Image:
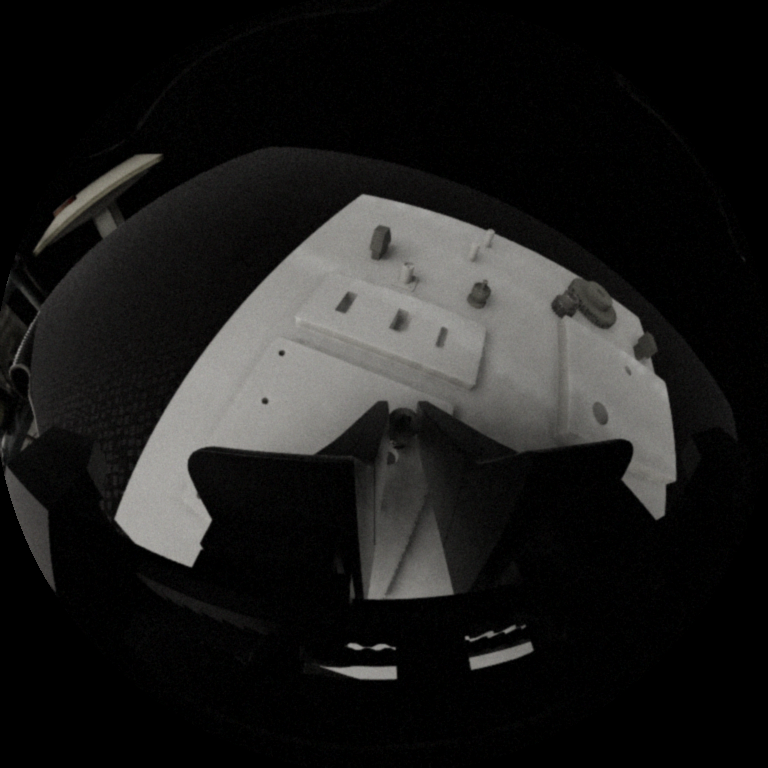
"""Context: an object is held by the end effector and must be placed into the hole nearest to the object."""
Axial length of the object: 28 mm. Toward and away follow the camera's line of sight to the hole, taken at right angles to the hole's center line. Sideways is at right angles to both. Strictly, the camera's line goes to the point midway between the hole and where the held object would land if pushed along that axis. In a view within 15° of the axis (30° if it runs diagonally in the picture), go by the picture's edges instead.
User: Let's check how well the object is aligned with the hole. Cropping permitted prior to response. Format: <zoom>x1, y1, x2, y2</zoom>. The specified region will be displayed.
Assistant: <zoom>360, 390, 460, 490</zoom>
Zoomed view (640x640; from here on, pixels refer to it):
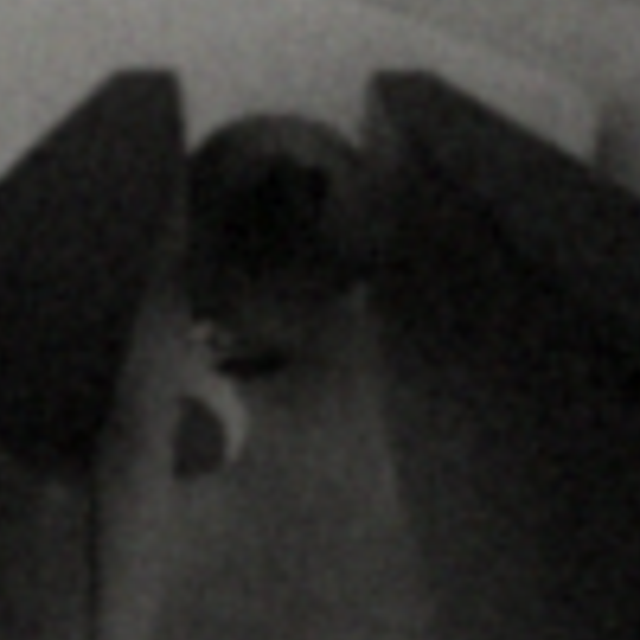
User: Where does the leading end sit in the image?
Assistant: [242, 330]
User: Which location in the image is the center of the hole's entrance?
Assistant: [184, 422]
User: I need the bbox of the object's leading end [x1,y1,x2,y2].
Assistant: [188, 278, 296, 383]
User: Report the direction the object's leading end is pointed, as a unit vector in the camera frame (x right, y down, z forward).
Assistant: [-0.03, 0.46, 0.89]
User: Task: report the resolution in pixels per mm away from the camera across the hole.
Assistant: 13.0
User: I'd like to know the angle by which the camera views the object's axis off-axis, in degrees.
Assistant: 15.7 degrees
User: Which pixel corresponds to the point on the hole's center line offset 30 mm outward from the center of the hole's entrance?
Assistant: [239, 314]
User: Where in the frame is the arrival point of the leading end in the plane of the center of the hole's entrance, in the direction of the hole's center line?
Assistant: [240, 334]
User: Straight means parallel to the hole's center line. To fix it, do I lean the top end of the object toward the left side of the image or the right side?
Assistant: Right side
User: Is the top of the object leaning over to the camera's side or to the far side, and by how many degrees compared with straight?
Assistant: To the camera's side, 1.7 degrees.
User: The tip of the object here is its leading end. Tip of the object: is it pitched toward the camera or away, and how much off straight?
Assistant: Away, 1.7°
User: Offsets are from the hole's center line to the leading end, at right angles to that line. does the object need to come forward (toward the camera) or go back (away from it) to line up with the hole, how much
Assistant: forward, 8 mm
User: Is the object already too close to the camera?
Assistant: No
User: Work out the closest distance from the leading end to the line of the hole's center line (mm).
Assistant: 8 mm
